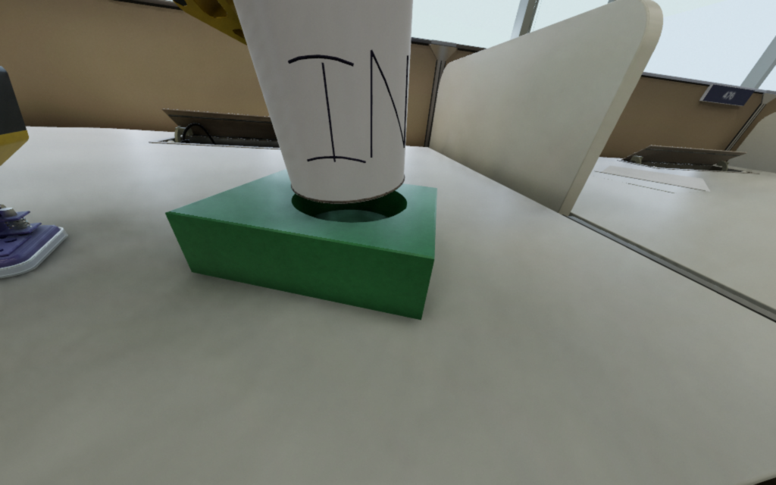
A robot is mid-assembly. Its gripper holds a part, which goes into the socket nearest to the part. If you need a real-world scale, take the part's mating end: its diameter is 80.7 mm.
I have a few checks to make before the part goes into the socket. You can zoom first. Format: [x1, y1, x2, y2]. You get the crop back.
[190, 0, 540, 350]
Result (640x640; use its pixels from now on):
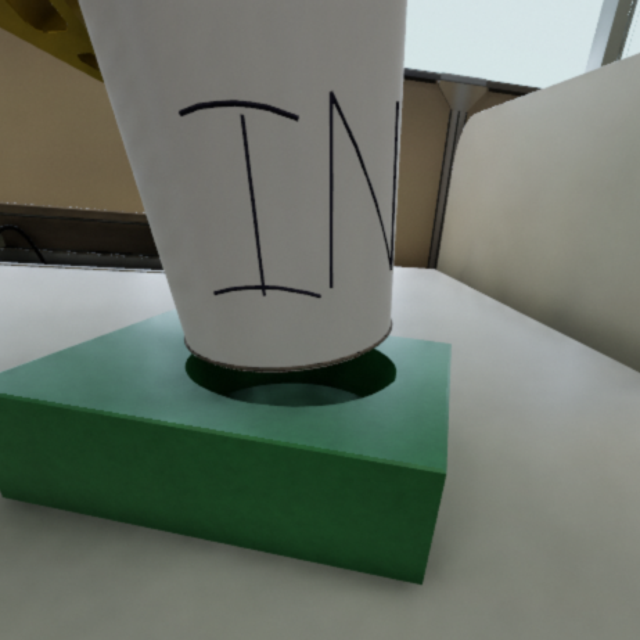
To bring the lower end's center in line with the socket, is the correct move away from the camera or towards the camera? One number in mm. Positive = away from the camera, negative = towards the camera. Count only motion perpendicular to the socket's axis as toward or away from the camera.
0
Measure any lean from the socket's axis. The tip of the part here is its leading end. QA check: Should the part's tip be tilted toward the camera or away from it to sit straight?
The tip should be tilted 5° toward the camera.
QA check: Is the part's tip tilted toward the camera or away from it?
The tip is tilted 5° away from the camera.
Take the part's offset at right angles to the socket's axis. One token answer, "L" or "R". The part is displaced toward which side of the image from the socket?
L
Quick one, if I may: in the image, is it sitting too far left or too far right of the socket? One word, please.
left
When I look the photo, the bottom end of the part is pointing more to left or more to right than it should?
right
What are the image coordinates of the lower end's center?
[291, 329]
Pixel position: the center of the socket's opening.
[295, 361]
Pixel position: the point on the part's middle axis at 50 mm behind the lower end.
[273, 180]
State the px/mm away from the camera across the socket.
0.8
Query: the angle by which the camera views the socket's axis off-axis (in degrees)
70°
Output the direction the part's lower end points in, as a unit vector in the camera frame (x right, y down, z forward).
[0.02, 0.80, 0.60]
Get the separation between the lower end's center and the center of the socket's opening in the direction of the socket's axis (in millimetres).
14 mm
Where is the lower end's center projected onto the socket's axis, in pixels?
[295, 329]
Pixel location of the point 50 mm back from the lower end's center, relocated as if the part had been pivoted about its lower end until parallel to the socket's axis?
[290, 180]
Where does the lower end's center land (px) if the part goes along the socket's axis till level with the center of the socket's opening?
[291, 361]
